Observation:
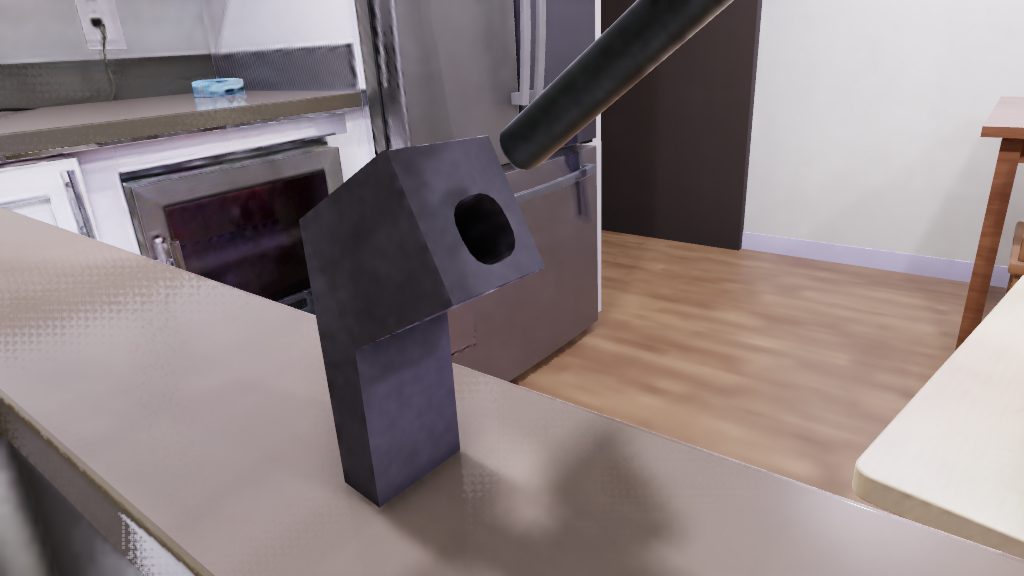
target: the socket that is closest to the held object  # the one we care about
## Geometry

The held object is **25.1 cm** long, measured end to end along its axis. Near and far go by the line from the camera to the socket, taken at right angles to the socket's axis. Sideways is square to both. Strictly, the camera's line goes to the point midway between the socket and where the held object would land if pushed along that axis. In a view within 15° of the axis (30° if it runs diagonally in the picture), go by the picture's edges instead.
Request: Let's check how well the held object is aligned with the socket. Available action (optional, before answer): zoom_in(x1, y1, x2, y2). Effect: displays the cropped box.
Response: zoom_in(290, 0, 650, 360)
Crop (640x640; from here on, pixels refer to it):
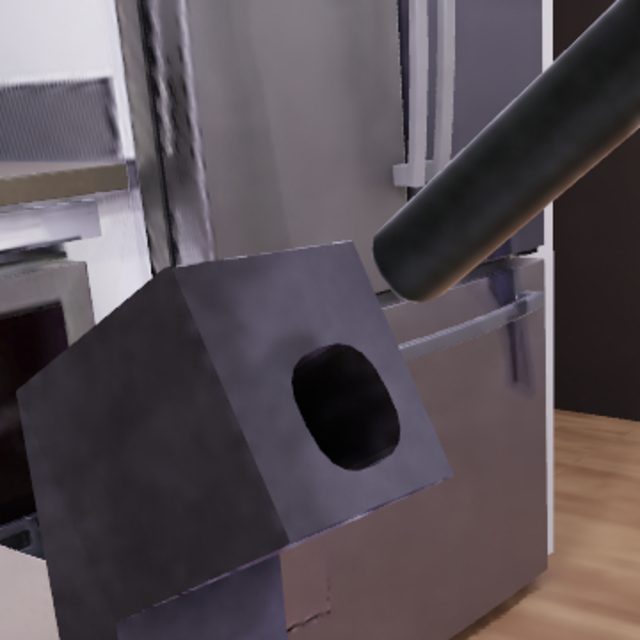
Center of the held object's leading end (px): (401, 271)
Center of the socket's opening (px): (348, 406)
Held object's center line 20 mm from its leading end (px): (553, 134)
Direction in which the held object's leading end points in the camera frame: [-0.60, 0.40, 0.70]
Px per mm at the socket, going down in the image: 9.9
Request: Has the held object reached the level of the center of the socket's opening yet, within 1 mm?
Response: No
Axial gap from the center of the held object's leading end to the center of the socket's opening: 1.5 cm
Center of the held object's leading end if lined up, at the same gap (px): (448, 350)
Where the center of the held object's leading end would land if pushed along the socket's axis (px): (303, 335)
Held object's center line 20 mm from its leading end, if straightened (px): (570, 162)
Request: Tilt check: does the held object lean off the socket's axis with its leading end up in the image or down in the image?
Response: Down
